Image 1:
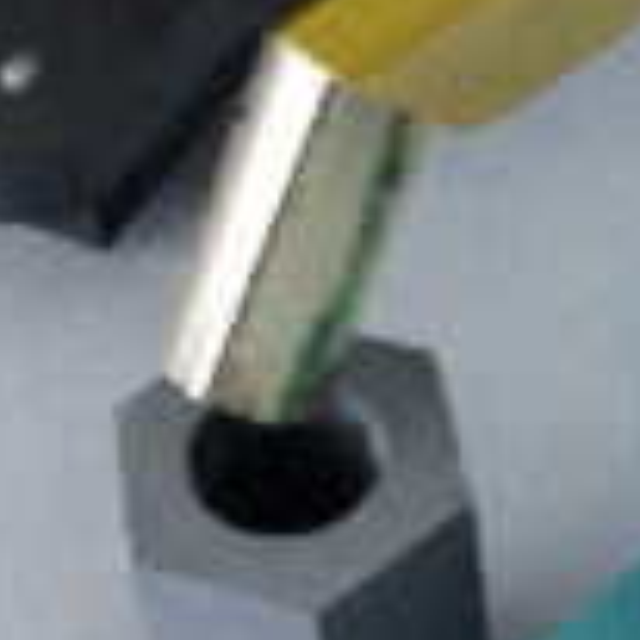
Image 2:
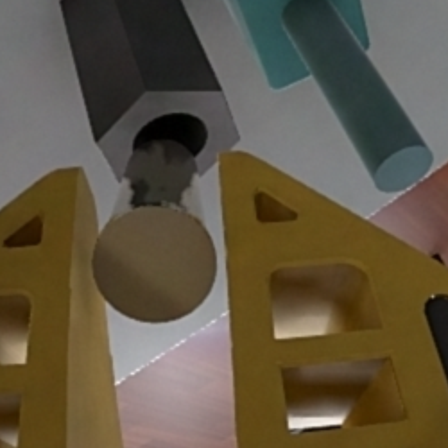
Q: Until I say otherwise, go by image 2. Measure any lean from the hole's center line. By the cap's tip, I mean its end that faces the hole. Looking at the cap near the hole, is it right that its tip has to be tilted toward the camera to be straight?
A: Yes
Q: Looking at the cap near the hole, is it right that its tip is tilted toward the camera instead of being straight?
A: No
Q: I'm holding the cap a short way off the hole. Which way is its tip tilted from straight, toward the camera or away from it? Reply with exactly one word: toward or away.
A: away
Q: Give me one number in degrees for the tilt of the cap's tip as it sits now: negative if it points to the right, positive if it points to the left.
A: -5°
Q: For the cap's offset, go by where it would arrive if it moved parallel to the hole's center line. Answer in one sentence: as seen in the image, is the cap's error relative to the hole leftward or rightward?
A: Its error is leftward.
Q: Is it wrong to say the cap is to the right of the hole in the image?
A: Yes
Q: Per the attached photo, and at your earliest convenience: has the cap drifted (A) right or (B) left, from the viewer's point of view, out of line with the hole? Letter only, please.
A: B
